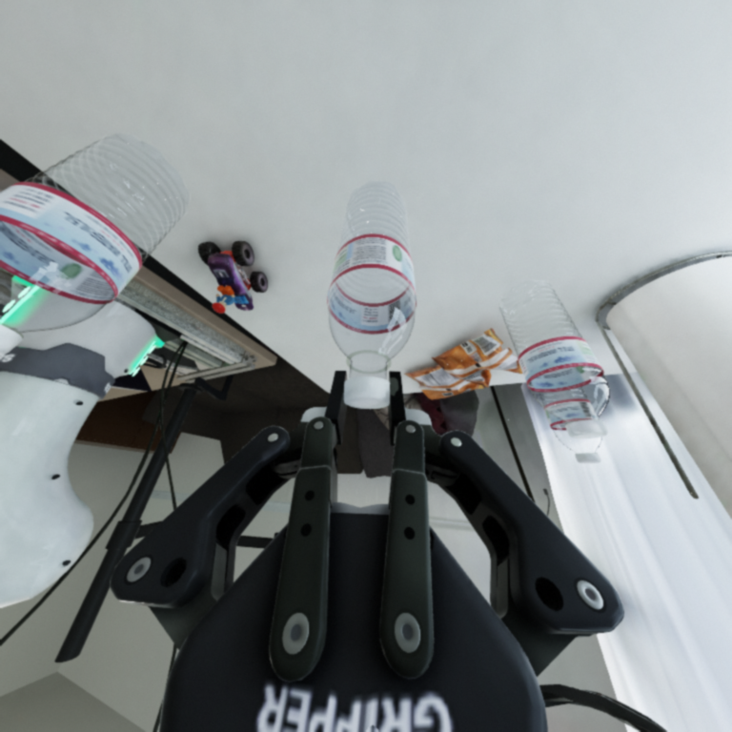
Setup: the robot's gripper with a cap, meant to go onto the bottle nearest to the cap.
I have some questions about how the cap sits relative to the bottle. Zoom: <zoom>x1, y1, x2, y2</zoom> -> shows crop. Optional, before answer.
<zoom>320, 330, 420, 430</zoom>
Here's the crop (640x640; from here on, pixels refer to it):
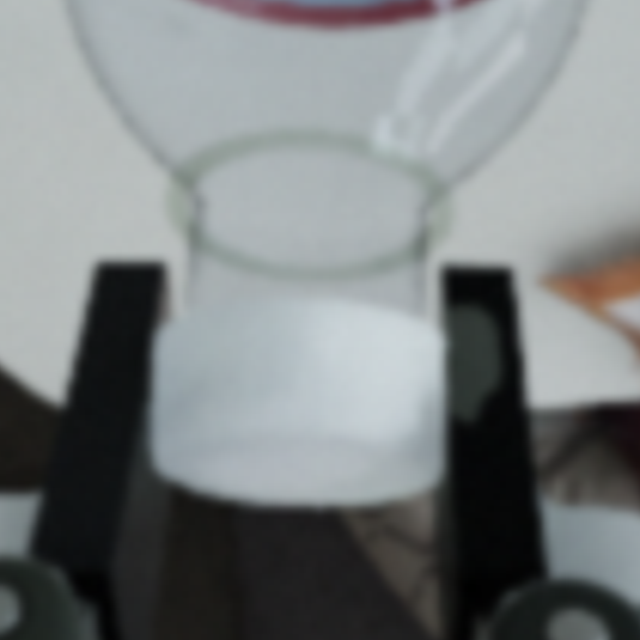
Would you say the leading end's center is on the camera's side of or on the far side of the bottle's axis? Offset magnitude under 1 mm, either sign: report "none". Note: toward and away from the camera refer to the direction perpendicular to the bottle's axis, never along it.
far side
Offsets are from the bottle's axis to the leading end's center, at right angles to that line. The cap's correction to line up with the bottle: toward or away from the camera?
Toward
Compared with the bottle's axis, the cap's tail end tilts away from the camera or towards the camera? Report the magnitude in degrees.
away, 5°
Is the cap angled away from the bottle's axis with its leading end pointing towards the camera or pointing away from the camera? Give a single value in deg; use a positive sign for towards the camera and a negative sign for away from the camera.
5
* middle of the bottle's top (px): (304, 309)
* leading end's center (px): (303, 351)
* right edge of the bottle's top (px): (426, 315)
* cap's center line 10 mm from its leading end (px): (299, 456)
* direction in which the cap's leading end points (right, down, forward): [0.04, -0.91, 0.41]
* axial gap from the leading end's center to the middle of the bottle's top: 3.3 mm
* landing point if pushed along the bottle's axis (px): (304, 320)
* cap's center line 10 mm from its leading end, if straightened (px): (297, 453)
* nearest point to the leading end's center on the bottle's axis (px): (302, 341)
